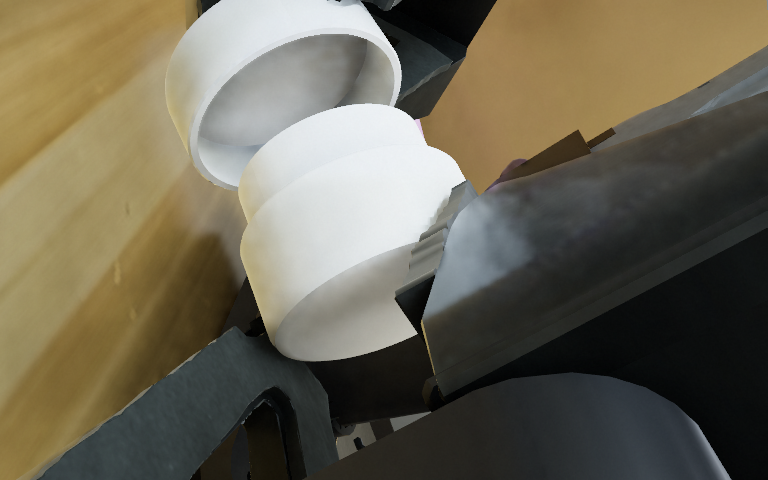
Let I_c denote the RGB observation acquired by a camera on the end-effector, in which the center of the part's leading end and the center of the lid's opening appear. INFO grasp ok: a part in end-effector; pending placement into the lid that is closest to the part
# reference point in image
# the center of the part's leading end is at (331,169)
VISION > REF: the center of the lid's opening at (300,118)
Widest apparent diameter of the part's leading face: 192 px
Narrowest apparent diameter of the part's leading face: 102 px
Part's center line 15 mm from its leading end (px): (367,252)
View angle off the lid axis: 53.1°
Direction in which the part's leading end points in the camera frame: [-0.37, -0.82, 0.43]
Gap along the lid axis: 6 mm
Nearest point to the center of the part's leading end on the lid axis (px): (317,147)
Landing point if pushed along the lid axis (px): (315,141)
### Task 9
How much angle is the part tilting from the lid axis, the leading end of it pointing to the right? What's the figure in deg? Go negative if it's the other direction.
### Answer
5.1
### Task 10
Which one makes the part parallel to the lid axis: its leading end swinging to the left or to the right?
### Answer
Left
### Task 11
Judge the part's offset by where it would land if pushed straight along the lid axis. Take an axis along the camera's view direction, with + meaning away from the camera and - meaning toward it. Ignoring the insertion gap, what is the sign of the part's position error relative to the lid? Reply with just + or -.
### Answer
+
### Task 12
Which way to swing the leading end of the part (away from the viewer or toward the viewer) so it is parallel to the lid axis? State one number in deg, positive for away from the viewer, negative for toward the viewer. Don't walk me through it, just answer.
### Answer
0.5
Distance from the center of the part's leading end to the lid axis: 7 mm
